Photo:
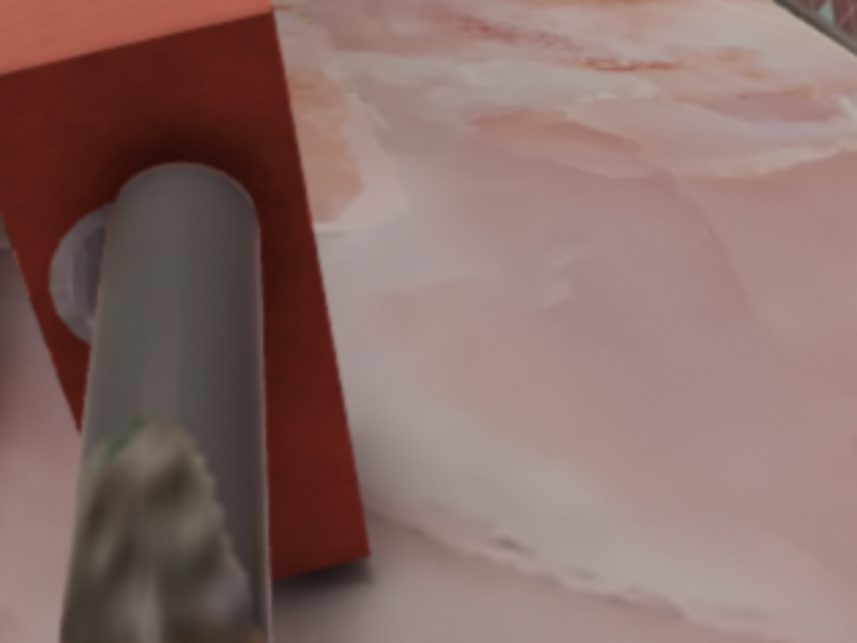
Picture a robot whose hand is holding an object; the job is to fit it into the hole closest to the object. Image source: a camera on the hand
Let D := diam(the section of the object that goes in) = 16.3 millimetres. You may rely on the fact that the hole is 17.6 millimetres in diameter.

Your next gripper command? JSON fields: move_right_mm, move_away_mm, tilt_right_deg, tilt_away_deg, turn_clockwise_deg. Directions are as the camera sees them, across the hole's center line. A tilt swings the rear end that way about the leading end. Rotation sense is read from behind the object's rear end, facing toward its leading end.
{"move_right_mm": -5.3, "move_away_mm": 8.9, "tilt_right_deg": 8, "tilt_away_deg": -11, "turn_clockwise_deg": 0}
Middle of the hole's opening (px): x=144, y=281
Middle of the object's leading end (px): x=183, y=218
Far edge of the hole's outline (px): x=154, y=343
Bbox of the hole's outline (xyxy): [67, 213, 221, 343]
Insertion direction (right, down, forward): [-0.15, -0.45, 0.88]
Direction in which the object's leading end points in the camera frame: [-0.02, -0.63, 0.78]
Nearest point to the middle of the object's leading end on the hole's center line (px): x=146, y=293
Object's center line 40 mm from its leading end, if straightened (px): x=230, y=466
